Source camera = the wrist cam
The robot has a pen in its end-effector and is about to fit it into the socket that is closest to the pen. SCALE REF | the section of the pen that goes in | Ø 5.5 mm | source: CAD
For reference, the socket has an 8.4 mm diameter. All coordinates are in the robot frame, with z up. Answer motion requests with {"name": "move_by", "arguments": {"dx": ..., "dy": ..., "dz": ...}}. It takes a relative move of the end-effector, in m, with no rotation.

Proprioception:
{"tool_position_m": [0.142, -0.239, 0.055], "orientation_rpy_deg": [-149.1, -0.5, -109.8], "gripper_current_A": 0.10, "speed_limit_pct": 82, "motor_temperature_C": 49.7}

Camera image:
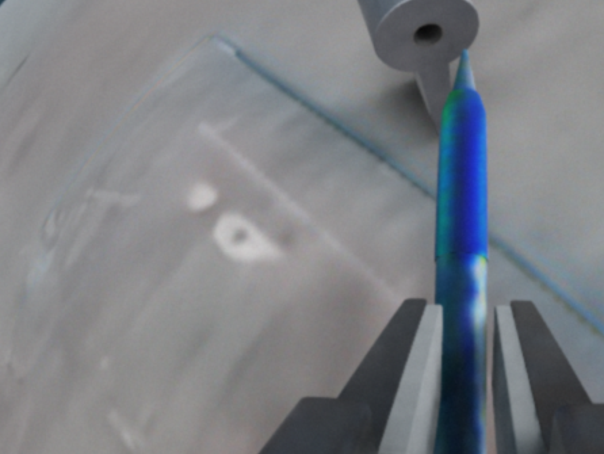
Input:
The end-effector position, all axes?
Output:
[0.142, -0.239, 0.055]

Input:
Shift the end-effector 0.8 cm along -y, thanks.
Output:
{"name": "move_by", "arguments": {"dx": 0.000, "dy": -0.008, "dz": 0.000}}
